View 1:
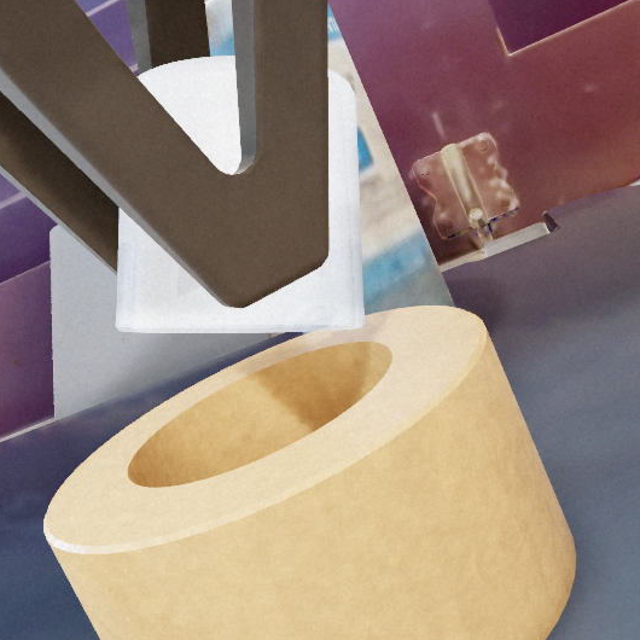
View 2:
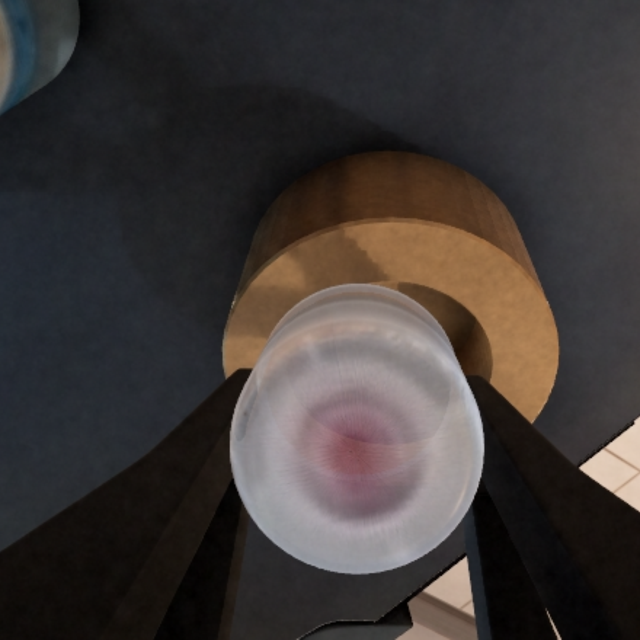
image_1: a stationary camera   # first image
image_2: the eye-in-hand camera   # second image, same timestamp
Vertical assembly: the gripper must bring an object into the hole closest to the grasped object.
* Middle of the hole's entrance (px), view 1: (258, 407)
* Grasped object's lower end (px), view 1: (240, 328)
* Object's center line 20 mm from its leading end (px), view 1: (239, 188)
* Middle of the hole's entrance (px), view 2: (389, 368)
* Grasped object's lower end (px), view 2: (358, 383)
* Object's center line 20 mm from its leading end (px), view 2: (357, 418)
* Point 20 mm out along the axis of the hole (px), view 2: (392, 446)
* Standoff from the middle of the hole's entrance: 9.8 mm
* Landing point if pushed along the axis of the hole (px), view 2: (359, 348)
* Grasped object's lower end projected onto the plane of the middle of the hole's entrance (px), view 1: (269, 388)
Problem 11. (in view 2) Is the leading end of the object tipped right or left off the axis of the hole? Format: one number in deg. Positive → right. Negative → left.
-1
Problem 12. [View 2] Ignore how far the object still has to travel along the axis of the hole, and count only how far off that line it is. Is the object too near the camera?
Yes
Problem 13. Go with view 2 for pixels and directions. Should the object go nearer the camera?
No
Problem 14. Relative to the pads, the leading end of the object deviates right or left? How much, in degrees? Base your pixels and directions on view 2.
Right, 1 degree
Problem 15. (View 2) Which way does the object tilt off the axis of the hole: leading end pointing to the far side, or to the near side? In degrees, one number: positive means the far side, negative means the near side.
+26
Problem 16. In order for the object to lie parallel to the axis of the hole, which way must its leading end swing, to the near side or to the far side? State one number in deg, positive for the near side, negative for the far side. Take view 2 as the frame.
+26
